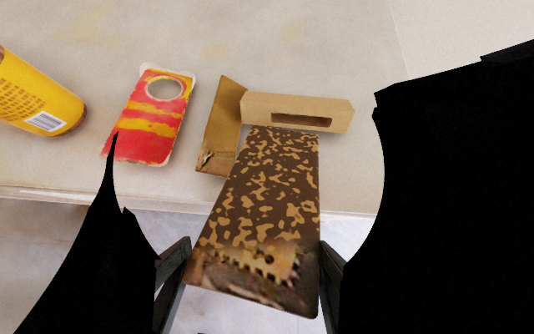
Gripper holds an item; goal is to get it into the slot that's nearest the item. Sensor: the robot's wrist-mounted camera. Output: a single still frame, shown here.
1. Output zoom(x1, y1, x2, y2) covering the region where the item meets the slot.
zoom(140, 24, 450, 334)
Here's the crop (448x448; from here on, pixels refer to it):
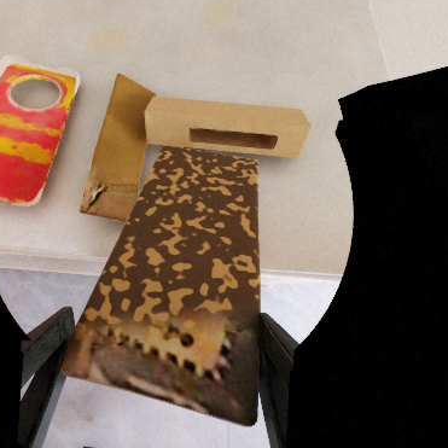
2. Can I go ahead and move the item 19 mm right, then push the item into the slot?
No. Tilt the item's rear end 6° right and 3° closer to the camera, pivoting on its leading end. Then make that move, and guide it straight in.
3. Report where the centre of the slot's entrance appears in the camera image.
(231,138)
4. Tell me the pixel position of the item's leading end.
(209,156)
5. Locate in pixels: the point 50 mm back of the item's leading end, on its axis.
(198,199)
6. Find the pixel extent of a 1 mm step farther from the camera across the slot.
1.0
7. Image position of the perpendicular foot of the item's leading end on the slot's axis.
(232,156)
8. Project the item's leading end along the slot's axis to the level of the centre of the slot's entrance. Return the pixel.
(210,139)
